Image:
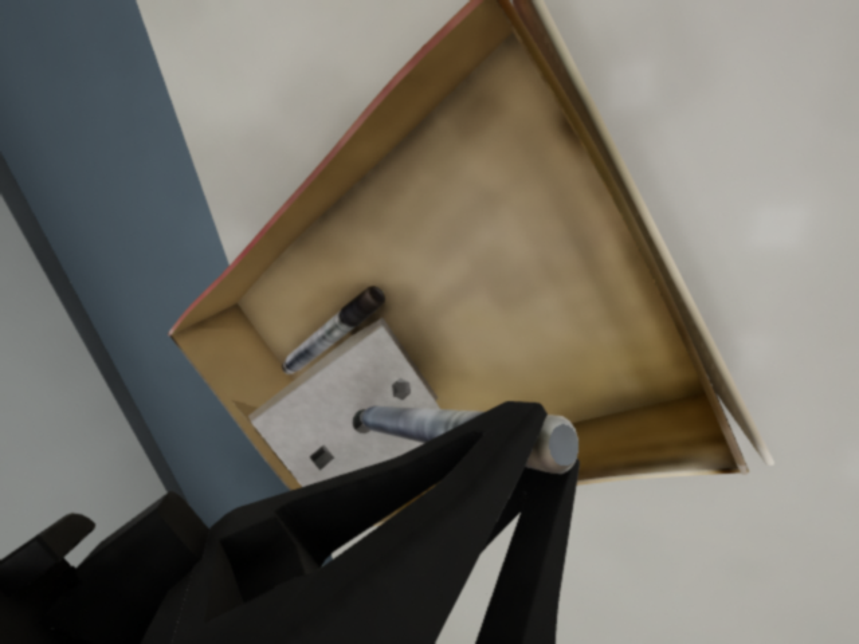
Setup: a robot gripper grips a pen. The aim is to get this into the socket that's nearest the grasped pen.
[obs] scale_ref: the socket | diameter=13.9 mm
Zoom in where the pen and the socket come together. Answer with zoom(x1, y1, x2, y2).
zoom(280, 360, 420, 500)
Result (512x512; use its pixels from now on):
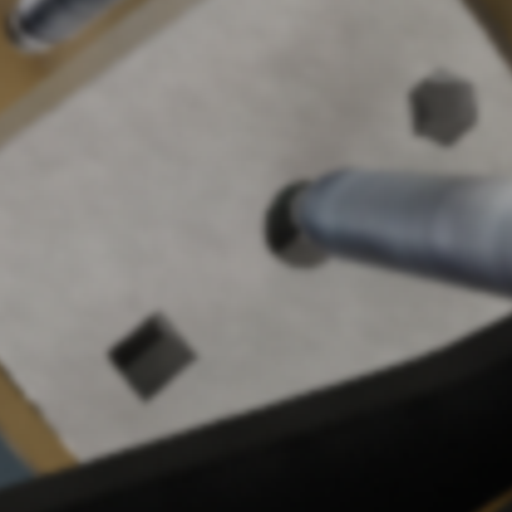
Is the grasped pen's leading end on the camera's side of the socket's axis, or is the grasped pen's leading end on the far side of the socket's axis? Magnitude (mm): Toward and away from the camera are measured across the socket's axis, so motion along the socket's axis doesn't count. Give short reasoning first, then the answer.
Leading end at [311, 208], socket at [306, 224]
Gap along the axis ≈ 7.8 mm
Pushed straight in, it lands at [296, 205]
Its miss has a component of 15.3 px towards the camera
Scale that way ≈ 5.96 px/mm
Offset = 15.3 / 5.96 = 2.6 mm
Answer: camera's side, 2.6 mm
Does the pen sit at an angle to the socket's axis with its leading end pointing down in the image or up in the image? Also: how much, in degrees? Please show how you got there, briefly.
Leading end at [311, 208]
50 mm back along its center line: [435, 226]
If it were straight, that would be at [433, 237]
The difference has a component of 11.3 px up in the image
At about 8.29 px/mm, that's 11.3 / 8.29 = 1.4 mm
Its tail end leans asin(1.4 / 50) = 2° that way, so its leading end points down in the image
Answer: down, 2°
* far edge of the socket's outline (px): [347, 234]
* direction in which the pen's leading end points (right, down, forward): [-0.46, 0.17, 0.87]
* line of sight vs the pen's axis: 18°
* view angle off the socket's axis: 18°
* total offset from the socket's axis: 3.5 mm
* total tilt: 2°
